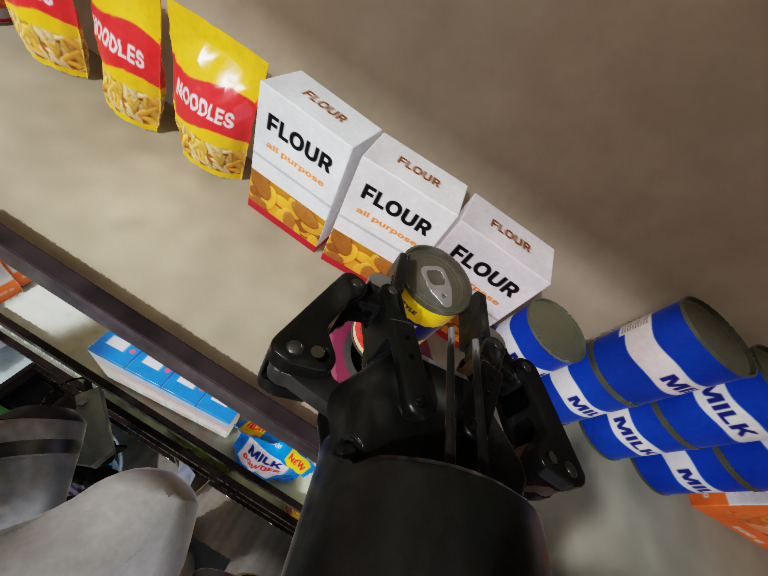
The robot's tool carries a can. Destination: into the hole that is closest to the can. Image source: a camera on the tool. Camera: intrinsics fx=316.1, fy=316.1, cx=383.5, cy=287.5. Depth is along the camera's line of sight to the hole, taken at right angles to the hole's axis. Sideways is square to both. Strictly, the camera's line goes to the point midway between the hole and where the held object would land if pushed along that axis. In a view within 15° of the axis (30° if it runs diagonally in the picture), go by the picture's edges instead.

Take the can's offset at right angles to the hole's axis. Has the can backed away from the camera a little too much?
Yes
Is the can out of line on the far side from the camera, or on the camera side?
On the far side from the camera, 8 mm.
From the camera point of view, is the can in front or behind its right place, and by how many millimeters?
Behind, 8 mm
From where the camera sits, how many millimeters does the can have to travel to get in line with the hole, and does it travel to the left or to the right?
12 mm, to the right
